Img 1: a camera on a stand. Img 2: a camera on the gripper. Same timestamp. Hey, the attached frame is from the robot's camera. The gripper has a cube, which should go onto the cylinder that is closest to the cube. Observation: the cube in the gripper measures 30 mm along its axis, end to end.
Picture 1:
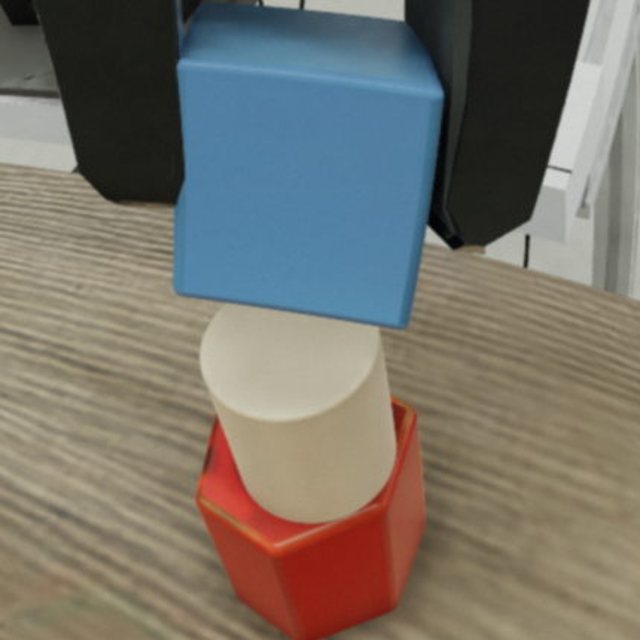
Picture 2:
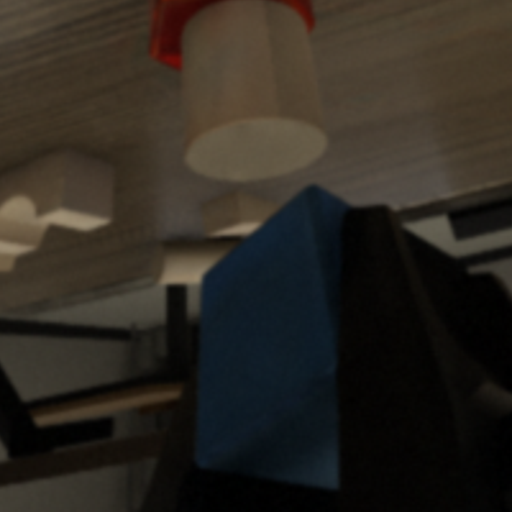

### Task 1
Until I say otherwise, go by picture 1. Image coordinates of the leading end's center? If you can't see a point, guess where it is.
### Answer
(295, 259)
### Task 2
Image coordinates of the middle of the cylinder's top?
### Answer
(287, 341)
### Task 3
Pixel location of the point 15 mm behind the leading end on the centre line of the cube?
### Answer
(303, 152)
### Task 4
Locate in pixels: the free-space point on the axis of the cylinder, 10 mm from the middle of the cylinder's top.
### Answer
(274, 296)
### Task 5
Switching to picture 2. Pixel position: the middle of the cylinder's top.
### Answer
(257, 154)
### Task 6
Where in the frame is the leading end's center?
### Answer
(311, 257)
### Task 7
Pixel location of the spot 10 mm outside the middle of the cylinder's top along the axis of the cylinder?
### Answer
(262, 201)
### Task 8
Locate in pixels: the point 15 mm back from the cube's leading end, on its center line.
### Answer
(324, 336)
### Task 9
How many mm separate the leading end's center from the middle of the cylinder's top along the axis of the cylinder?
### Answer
22.0 mm
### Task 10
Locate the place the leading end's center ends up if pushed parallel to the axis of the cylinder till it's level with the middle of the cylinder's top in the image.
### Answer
(295, 148)
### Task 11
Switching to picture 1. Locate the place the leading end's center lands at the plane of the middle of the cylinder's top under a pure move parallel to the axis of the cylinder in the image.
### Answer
(323, 366)
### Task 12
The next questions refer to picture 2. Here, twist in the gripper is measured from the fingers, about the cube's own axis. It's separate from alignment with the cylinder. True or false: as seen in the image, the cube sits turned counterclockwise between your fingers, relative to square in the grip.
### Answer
False
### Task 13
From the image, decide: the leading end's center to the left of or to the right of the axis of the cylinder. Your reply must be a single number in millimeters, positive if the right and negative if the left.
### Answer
7.7
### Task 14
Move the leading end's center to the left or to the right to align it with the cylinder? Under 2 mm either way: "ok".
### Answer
Left
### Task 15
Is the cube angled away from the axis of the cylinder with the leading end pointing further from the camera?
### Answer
Yes
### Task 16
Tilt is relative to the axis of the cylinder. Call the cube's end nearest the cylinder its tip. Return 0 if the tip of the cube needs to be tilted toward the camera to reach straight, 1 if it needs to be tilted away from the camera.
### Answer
0
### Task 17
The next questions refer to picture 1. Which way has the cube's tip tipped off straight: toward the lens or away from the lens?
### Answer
Toward the lens, by 13°.
